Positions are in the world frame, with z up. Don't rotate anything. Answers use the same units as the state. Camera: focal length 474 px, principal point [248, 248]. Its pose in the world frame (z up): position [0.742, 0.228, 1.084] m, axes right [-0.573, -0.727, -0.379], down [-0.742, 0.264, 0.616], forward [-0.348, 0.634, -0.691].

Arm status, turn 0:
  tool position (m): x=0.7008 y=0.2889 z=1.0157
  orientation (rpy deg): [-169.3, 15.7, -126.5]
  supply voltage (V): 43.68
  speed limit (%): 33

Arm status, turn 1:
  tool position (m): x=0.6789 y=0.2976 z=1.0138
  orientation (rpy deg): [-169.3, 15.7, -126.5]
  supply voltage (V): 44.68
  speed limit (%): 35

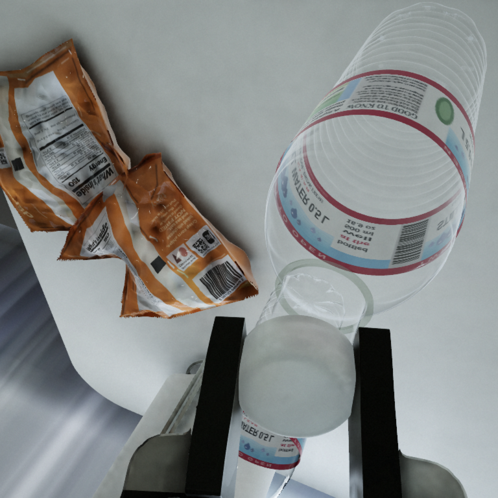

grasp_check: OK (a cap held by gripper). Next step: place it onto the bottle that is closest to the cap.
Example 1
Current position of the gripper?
x=0.6789 y=0.2976 z=1.0138
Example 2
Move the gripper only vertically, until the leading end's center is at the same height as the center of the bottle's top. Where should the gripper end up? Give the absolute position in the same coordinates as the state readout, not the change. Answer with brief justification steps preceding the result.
Now at x=0.6789 y=0.2976 z=1.0138
Move by x=0.0000 y=0.0000 z=-0.0121
x: 0.6789 + 0.0000 = 0.6789
y: 0.2976 + 0.0000 = 0.2976
z: 1.0138 - 0.0121 = 1.0017
Answer: x=0.6789 y=0.2976 z=1.0017
